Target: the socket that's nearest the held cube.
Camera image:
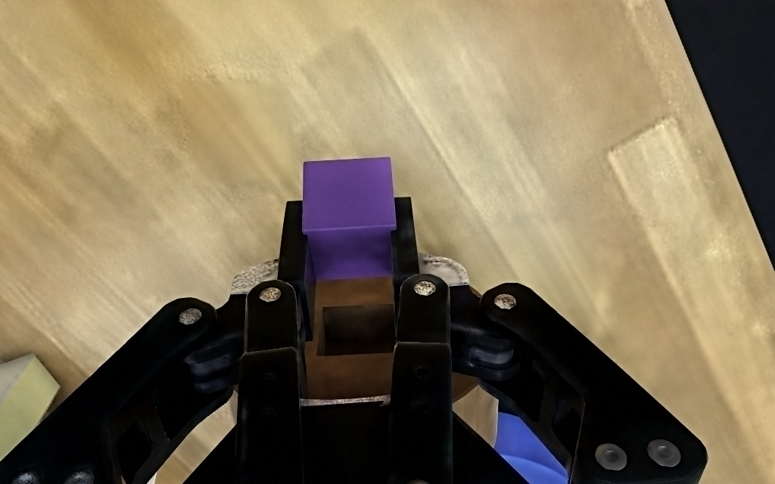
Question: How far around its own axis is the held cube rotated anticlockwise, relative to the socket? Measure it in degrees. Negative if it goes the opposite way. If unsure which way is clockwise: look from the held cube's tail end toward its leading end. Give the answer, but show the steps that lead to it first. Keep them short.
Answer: Across its leading end, its midline runs from (312, 247) to (394, 242)
Matched to the socket, that would run from (312, 246) to (394, 243)
So it's rolled about 2° anticlockwise
Answer: 2
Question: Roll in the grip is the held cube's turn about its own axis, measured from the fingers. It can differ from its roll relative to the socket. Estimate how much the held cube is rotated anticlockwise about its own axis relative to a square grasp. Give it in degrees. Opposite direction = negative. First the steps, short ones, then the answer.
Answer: Across its leading end, its midline runs from (312, 247) to (394, 242)
Square in the fingers, that would run from (312, 246) to (394, 242)
So it's rolled about 1° anticlockwise
Answer: 1
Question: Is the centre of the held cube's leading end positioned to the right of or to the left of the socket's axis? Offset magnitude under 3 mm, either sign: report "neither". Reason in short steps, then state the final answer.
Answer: Leading end at (353, 244), socket at (360, 328)
Gap along the axis ≈ 32.1 mm
Pushed straight in, it lands at (359, 328)
Its miss has a component of 0.6 px to the left
Scale that way ≈ 3.01 px/mm
Offset = 0.6 / 3.01 = 0.2 mm
Answer: neither
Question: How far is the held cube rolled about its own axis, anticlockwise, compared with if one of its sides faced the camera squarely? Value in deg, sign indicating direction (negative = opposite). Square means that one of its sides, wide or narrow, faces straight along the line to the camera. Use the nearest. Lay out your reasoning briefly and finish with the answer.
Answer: Across its leading end, its midline runs from (312, 247) to (394, 242)
Square to the camera, that would run from (312, 248) to (394, 240)
So it's rolled about 3° clockwise
Answer: -3
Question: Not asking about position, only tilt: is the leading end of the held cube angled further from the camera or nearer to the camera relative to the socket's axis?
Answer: Further
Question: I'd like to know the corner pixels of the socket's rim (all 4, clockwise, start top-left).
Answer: (321, 307), (400, 303), (403, 352), (316, 356)
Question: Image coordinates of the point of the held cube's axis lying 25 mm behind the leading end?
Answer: (348, 193)
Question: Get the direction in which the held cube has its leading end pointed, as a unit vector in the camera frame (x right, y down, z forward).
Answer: [0.02, 0.58, 0.81]
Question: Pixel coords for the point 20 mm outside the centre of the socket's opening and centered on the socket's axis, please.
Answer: (356, 277)
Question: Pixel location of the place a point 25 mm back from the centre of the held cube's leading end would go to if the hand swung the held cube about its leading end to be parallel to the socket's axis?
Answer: (347, 170)
